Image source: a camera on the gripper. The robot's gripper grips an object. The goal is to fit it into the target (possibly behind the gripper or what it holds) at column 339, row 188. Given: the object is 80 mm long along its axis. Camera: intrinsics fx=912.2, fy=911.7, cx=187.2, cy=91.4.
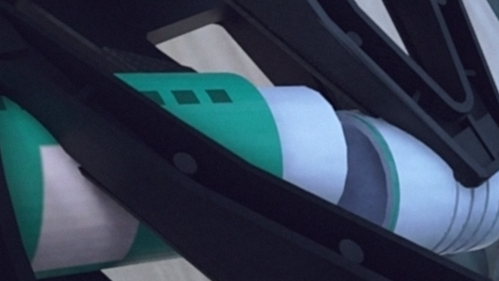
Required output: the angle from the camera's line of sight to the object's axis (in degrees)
50.5°

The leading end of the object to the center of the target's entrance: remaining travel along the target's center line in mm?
15.1 mm

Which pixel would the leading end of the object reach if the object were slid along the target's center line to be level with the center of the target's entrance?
[377, 151]

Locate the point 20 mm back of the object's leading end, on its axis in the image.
[180, 164]

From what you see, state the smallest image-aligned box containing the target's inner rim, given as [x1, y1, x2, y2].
[298, 122, 387, 255]

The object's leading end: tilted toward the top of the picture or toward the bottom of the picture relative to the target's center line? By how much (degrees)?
Up, 0.9°

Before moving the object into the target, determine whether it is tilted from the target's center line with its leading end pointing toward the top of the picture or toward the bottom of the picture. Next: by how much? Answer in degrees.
Up, 0.9°

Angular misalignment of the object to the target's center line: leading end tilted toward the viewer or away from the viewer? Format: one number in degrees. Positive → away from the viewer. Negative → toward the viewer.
+0.7

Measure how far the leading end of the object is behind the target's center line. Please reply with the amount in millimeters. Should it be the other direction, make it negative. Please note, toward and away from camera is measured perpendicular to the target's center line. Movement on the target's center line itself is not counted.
-9.2

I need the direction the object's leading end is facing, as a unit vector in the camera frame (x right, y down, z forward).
[0.84, -0.02, 0.54]

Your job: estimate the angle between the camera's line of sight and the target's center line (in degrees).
48.9°

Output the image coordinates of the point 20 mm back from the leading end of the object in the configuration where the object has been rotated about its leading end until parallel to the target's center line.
[179, 162]

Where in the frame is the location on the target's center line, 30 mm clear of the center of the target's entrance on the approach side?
[179, 201]

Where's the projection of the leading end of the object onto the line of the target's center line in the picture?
[264, 194]

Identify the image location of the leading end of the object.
[299, 155]
